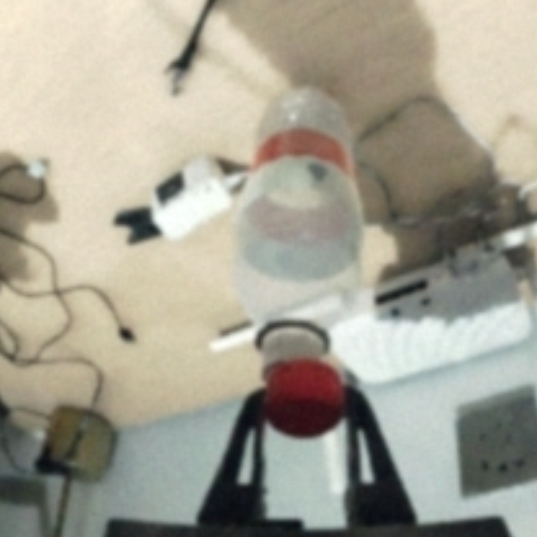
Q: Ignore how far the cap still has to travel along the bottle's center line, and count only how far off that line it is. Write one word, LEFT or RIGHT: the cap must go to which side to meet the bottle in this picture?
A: LEFT
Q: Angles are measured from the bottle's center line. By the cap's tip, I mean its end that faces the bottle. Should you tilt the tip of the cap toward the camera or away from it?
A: toward
